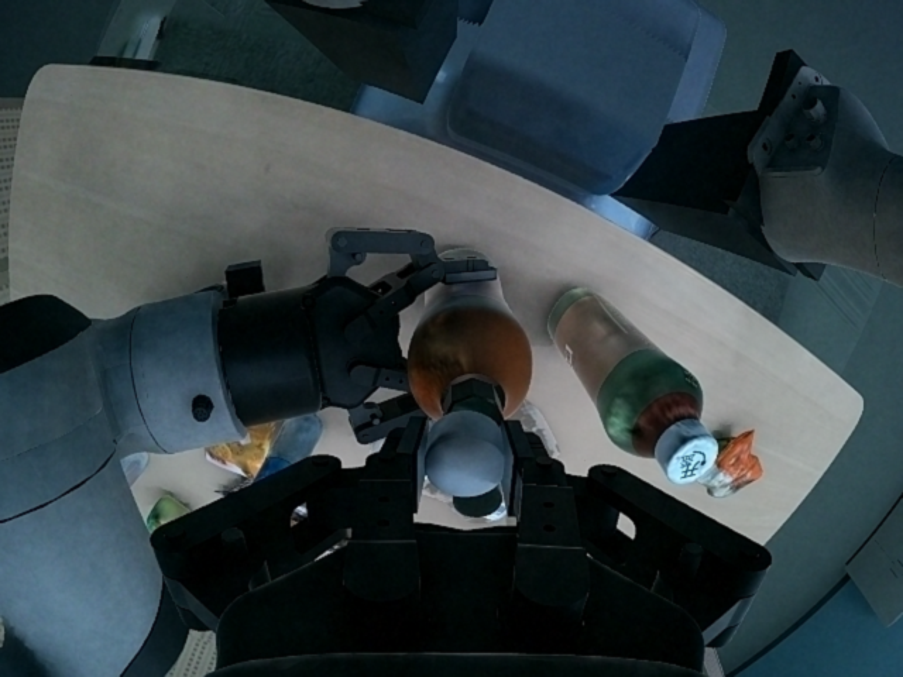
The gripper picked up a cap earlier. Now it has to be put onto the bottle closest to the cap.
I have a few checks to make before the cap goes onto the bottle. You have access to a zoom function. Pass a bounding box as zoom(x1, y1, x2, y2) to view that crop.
zoom(380, 330, 530, 480)
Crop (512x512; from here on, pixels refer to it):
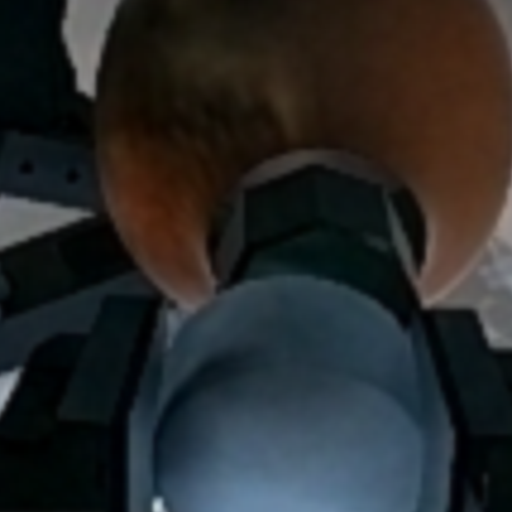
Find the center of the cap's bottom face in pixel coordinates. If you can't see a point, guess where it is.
(290, 379)
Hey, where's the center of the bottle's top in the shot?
(318, 307)
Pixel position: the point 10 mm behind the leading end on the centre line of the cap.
(290, 434)
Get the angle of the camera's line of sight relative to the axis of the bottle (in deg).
34
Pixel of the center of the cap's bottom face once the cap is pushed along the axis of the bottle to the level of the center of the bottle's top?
(288, 342)
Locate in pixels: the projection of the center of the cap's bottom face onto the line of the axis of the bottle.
(322, 343)
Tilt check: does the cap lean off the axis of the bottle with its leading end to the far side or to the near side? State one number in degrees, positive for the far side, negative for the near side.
0
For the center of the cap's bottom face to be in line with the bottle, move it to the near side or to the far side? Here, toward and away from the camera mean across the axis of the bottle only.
near side
